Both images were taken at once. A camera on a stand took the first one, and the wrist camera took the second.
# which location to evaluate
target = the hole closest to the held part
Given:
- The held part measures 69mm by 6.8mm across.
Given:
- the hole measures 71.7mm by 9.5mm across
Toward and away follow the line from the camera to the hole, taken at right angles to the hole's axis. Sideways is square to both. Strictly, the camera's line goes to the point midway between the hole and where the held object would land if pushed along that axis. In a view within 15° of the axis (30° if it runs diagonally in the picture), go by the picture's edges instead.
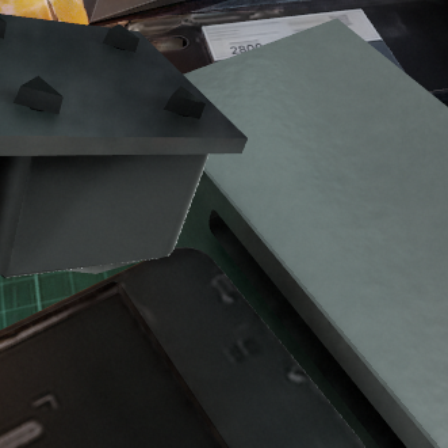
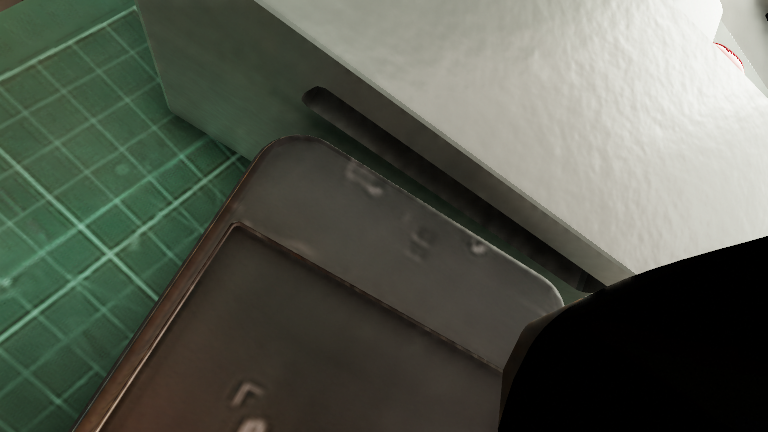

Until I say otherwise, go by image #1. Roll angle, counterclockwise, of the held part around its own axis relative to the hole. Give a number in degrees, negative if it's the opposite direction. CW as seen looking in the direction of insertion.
5

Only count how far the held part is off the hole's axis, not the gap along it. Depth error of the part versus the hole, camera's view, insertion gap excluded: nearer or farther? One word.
farther
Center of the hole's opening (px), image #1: (303, 335)
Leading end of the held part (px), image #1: (283, 343)
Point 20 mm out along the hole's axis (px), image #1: (216, 388)
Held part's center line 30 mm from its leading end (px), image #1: (149, 424)
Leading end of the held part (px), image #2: (438, 210)
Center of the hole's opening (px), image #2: (468, 203)
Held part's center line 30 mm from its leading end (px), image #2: (368, 354)
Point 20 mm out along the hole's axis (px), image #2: (424, 299)
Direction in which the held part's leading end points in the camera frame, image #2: [0.45, -0.84, 0.30]
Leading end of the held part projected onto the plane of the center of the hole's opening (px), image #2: (443, 200)
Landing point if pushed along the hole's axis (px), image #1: (293, 337)

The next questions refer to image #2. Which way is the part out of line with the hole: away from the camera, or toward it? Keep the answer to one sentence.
It is out of line away from the camera.

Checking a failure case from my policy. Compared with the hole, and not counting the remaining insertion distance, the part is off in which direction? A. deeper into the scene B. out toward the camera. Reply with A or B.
A
